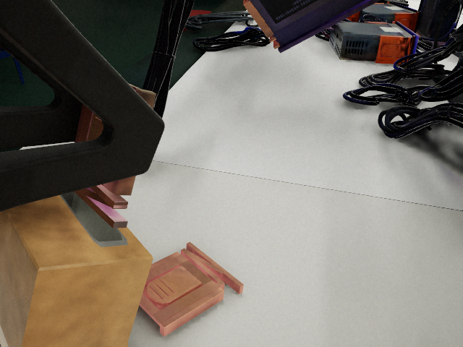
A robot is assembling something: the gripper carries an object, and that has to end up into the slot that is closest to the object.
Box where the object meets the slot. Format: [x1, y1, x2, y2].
[0, 120, 210, 330]
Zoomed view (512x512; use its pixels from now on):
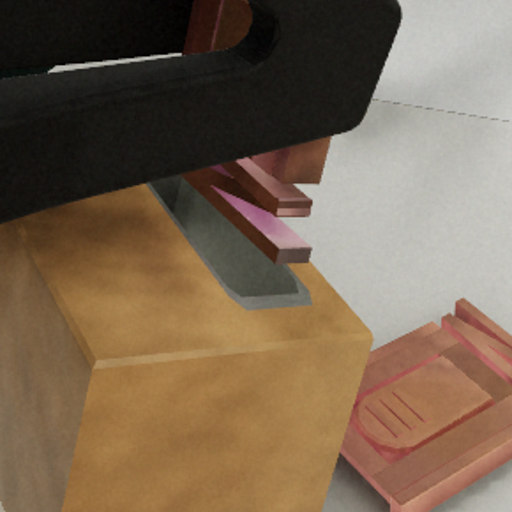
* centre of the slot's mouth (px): (211, 219)
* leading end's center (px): (225, 203)
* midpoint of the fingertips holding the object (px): (311, 25)
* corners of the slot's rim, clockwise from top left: (129, 155), (192, 156), (305, 292), (235, 297)
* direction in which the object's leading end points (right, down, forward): [-0.28, 0.93, 0.22]
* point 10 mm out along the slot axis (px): (228, 149)
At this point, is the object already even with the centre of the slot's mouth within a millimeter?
no
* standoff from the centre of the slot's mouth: 8 mm
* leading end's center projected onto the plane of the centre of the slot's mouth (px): (211, 262)
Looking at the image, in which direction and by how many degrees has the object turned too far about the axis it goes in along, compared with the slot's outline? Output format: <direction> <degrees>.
counterclockwise 1.7
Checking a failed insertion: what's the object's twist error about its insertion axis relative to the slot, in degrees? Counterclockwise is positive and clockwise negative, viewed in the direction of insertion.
1.7°
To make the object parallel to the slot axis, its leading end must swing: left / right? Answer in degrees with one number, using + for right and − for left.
-0.8
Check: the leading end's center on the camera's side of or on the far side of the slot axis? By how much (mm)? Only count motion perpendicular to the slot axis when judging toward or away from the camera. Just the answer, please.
camera's side, 11 mm
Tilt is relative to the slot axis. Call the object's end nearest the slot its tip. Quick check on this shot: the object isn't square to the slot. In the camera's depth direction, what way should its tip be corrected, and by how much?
Away from the camera, 4.9°
